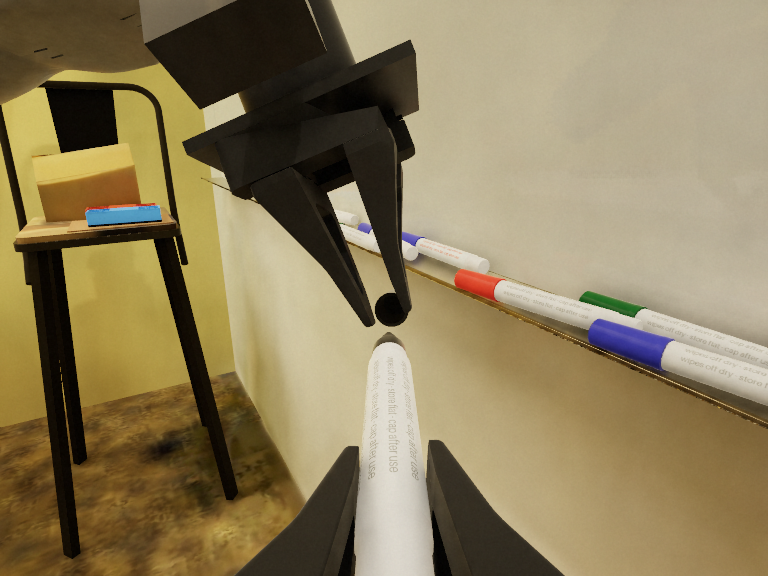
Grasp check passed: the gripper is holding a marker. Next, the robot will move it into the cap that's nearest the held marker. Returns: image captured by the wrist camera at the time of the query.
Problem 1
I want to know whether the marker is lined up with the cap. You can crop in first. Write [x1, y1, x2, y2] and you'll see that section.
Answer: [350, 270, 460, 380]
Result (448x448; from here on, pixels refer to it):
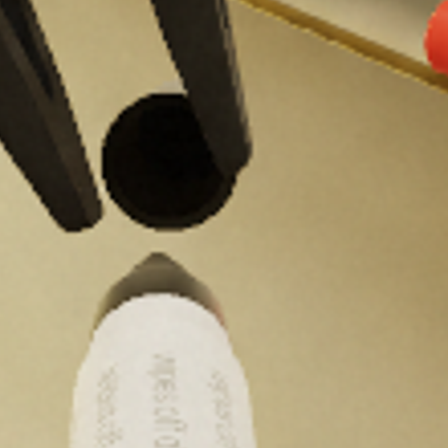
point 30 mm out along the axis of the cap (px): (153, 192)
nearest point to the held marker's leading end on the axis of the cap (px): (149, 198)
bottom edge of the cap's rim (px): (169, 218)
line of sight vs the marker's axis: 20 deg
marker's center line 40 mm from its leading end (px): (161, 422)

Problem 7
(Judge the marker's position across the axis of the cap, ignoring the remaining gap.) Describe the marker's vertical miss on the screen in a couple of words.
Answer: Too far down

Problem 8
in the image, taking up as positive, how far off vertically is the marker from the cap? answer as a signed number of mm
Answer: -6.9 mm
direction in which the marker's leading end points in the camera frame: [0.00, -0.26, 0.97]
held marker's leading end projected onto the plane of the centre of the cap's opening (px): (176, 216)
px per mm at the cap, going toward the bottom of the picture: 7.9
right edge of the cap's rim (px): (226, 162)

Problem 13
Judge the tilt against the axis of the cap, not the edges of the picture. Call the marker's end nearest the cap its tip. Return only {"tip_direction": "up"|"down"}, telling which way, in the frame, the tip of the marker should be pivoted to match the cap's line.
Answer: {"tip_direction": "down"}

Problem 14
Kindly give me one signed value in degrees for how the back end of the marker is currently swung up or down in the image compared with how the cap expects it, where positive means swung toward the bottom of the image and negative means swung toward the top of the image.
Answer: +11°
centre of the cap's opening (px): (169, 162)

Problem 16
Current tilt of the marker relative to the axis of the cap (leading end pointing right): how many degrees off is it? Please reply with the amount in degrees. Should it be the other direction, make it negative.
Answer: -4
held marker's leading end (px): (157, 262)

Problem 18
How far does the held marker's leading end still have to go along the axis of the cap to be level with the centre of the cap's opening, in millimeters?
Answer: Hard to tell when looking along the axis: roughly 22 to 47 mm. A side view would settle it.
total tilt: 12 deg
